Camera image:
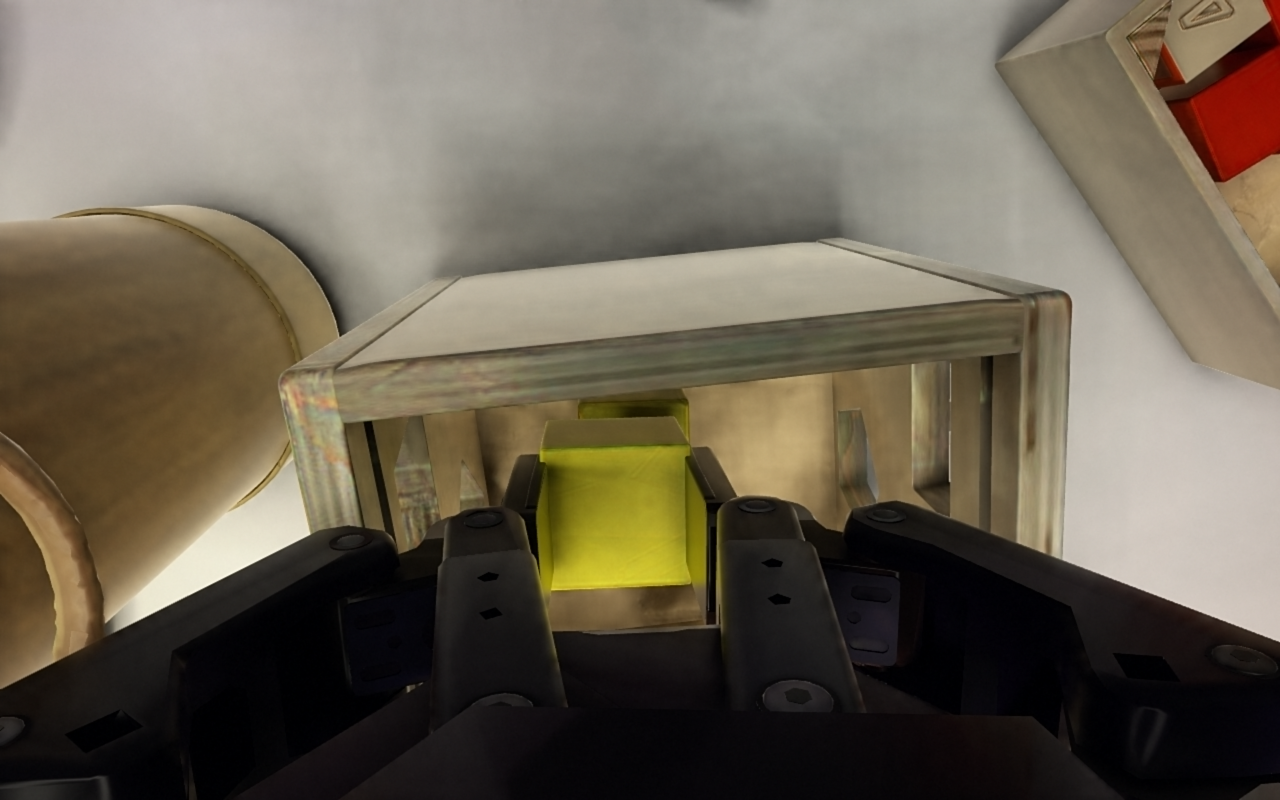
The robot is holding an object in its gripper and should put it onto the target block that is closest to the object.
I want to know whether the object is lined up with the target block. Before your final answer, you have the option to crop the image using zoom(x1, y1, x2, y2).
zoom(440, 260, 750, 570)
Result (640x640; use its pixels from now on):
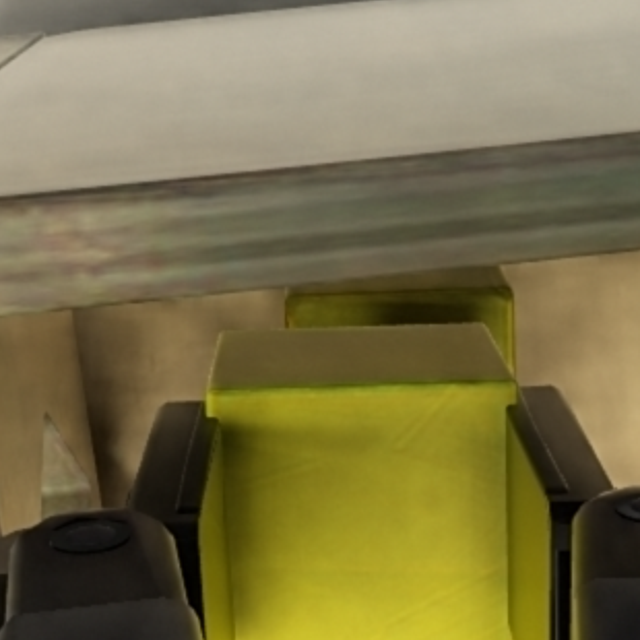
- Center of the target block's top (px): (403, 402)
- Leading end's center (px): (355, 453)
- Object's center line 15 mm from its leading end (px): (360, 493)
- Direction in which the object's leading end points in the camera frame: [-0.07, -0.18, 0.98]

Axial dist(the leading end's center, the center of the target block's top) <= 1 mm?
No
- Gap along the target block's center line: 28.1 mm
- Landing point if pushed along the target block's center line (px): (351, 375)

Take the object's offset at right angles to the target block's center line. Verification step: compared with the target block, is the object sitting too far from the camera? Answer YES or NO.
NO

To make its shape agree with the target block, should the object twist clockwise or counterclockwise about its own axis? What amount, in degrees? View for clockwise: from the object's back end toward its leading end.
1 degree counterclockwise

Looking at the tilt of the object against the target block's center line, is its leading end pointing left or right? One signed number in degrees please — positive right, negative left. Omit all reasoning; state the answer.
-1

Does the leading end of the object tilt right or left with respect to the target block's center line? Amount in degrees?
1 degree left

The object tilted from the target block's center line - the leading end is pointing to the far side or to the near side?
Far side
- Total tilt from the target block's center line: 5 degrees
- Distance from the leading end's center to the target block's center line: 7.5 mm
